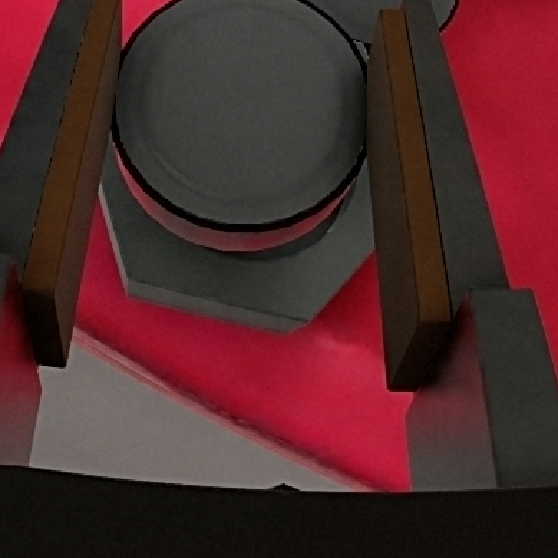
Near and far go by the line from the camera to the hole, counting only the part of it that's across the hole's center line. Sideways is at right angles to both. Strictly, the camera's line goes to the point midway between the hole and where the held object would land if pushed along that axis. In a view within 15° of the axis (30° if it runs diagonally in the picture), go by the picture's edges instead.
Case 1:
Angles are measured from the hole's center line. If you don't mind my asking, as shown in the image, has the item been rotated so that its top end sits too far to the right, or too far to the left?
Its top end sits 4.4° too far to the left.
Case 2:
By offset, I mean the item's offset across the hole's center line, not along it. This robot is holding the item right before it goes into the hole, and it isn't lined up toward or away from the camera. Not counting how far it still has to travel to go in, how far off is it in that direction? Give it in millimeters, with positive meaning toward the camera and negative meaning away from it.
+4.5 mm
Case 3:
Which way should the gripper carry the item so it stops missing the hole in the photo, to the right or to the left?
It should carry it to the right.
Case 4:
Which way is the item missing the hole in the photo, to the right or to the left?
It's missing it to the left.
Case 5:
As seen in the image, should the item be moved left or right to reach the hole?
Right
